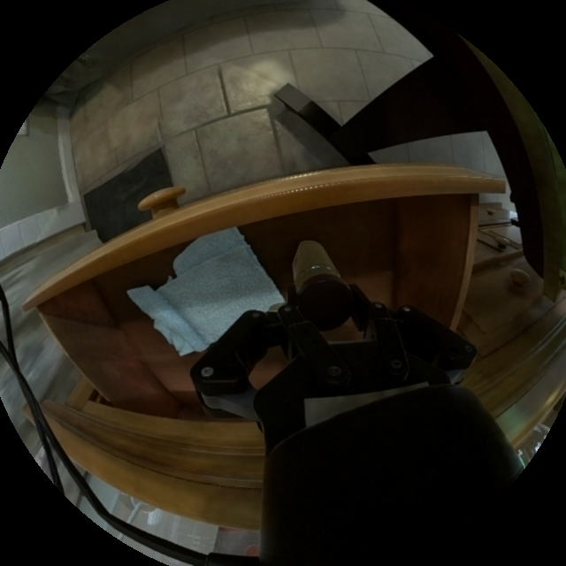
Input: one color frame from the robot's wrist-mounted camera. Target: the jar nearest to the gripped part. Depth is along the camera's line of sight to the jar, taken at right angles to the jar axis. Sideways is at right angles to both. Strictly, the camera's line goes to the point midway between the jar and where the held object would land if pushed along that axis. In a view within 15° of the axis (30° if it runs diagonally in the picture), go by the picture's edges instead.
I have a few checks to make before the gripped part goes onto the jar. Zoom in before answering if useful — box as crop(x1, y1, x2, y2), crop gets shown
crop(280, 250, 380, 350)
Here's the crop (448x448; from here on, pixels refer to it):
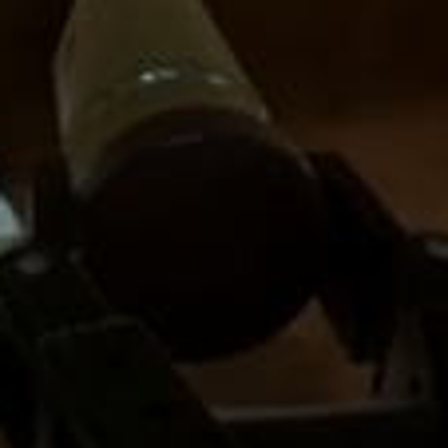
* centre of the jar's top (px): (184, 198)
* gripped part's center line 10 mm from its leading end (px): (202, 251)
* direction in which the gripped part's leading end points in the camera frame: [0.00, -0.42, 0.91]
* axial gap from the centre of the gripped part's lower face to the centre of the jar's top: 9 mm
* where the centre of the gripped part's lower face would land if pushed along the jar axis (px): (183, 194)

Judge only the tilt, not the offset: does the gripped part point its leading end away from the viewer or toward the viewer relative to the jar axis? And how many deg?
3° away

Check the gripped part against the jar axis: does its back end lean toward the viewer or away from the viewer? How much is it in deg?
3° toward
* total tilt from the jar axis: 3°
